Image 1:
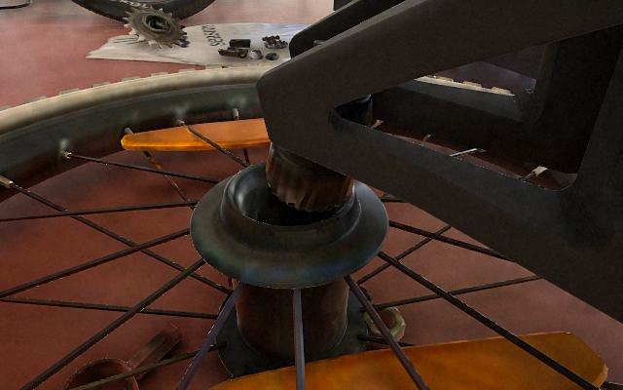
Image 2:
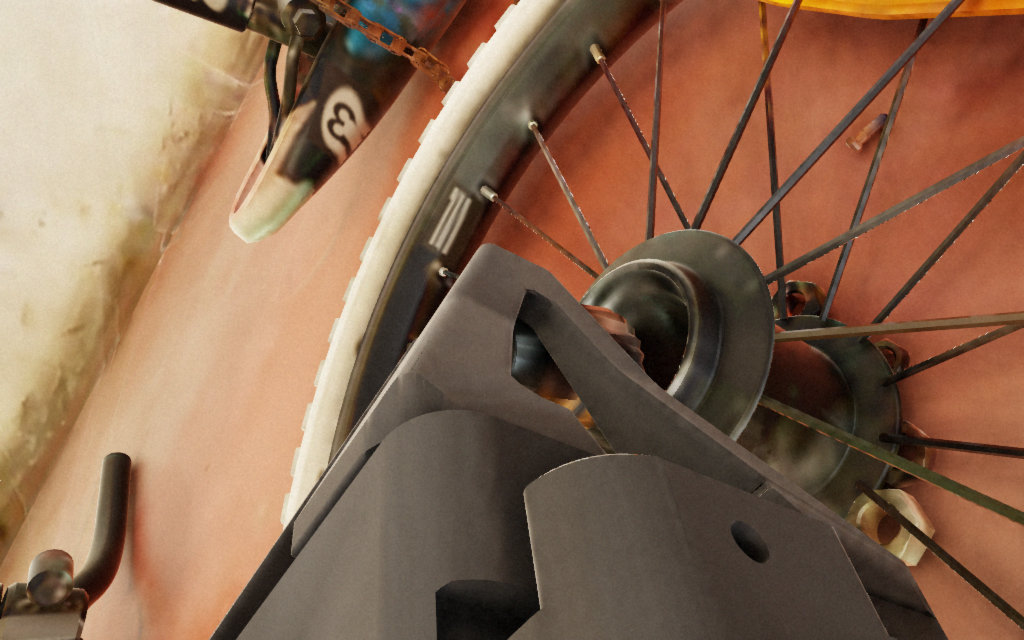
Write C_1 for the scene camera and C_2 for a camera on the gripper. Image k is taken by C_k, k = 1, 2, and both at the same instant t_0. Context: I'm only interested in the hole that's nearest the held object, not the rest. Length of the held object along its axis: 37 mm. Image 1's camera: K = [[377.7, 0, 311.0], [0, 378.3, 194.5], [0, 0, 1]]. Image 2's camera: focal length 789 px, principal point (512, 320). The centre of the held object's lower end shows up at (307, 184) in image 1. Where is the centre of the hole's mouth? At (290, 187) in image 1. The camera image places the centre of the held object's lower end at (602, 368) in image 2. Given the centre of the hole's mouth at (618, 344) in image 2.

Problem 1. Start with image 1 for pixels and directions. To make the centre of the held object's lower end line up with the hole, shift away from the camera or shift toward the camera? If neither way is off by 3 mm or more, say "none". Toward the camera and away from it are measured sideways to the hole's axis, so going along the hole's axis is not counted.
away
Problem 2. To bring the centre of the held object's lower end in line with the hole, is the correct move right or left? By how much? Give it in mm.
left, 4.9 mm
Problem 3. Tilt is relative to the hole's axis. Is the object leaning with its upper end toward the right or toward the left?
Its upper end is leaning toward the right.
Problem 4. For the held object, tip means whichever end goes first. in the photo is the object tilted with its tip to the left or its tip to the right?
left
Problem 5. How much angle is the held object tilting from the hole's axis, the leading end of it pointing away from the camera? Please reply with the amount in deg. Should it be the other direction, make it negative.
10
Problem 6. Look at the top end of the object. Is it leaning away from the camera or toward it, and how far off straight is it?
Toward the camera, 10 degrees
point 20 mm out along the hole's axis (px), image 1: (289, 123)
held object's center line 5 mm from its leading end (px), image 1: (311, 171)
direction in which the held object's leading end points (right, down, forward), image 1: [-0.20, 0.71, 0.68]
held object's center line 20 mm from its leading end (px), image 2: (527, 359)
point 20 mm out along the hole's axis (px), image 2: (547, 309)
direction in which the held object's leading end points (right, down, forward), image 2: [0.75, 0.12, 0.65]
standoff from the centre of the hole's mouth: 4.1 mm
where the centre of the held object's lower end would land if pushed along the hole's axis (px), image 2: (616, 375)
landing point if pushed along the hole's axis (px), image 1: (307, 196)
